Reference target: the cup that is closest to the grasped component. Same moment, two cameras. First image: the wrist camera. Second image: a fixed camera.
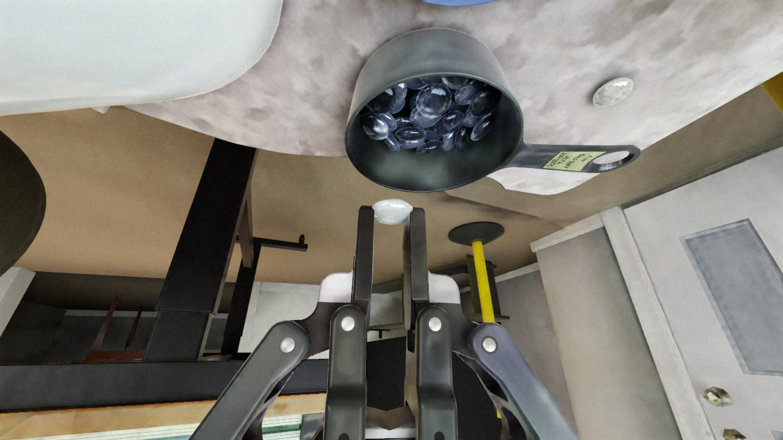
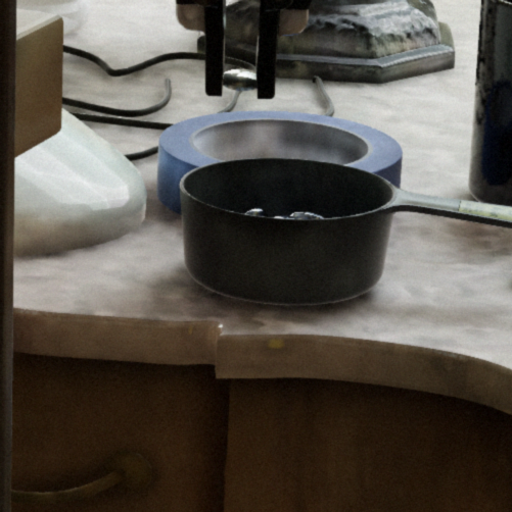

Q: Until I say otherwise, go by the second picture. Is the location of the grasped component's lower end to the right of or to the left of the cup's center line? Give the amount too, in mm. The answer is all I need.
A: left, 21.0 mm
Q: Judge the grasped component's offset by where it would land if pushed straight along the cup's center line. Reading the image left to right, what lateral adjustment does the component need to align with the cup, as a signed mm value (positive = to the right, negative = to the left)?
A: +21.0 mm
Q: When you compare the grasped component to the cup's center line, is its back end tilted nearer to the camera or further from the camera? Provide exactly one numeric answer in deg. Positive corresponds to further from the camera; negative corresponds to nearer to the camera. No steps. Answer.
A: 0
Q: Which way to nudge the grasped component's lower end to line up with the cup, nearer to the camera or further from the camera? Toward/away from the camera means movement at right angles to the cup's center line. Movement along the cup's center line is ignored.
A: nearer
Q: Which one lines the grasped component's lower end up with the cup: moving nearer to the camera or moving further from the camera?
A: nearer
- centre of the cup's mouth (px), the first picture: (430, 149)
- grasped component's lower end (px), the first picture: (392, 203)
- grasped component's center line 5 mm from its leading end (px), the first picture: (392, 214)
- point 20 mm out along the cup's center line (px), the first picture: (434, 181)
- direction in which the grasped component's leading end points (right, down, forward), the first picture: [0.00, -0.90, 0.43]
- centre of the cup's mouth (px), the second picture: (288, 188)
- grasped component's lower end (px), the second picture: (241, 89)
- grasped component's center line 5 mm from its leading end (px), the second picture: (241, 77)
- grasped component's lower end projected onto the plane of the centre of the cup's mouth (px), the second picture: (236, 178)
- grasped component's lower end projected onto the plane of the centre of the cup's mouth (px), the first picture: (390, 134)
